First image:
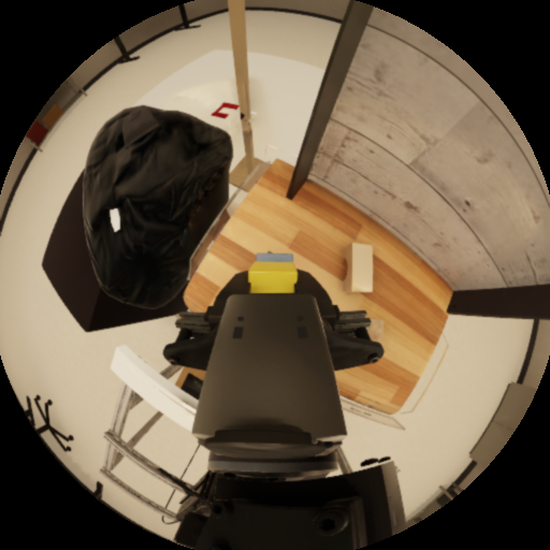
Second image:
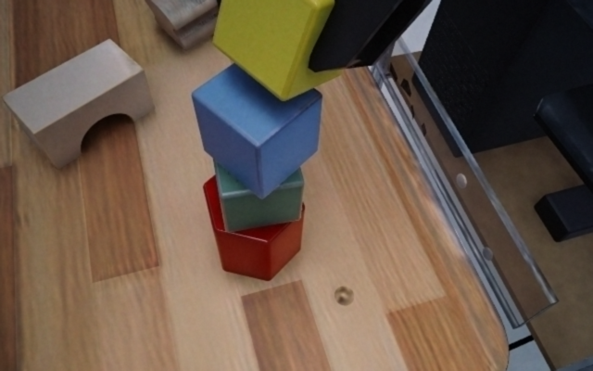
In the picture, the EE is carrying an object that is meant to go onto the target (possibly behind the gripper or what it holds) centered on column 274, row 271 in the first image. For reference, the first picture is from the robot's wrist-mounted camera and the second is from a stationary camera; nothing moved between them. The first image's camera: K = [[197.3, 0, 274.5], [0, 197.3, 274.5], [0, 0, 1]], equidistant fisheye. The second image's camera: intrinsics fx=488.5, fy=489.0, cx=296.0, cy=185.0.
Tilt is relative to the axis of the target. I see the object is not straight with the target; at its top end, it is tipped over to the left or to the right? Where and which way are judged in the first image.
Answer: It is tipped to the left.
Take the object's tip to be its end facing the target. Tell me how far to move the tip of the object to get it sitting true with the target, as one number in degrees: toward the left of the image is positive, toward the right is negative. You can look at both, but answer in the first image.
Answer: 3.2°
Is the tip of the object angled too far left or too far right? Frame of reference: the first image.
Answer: Too far right
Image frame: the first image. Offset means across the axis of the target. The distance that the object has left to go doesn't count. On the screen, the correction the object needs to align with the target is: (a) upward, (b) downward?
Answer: (a) upward
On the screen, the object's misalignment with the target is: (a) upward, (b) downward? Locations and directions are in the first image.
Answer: (b) downward
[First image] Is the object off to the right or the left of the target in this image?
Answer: The left
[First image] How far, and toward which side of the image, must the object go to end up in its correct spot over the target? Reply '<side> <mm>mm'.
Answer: right 0.8mm
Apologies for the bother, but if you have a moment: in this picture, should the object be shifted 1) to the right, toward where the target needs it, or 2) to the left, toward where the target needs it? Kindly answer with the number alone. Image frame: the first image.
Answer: 1
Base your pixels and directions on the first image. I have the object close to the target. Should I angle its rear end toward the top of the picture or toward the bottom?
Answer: Top
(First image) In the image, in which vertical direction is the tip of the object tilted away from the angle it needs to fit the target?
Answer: Up
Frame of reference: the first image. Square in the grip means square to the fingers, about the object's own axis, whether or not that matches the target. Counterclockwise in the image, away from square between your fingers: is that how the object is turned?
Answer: No
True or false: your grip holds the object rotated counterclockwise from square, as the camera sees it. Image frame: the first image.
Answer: False
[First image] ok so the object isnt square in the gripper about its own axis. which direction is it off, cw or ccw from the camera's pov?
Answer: cw
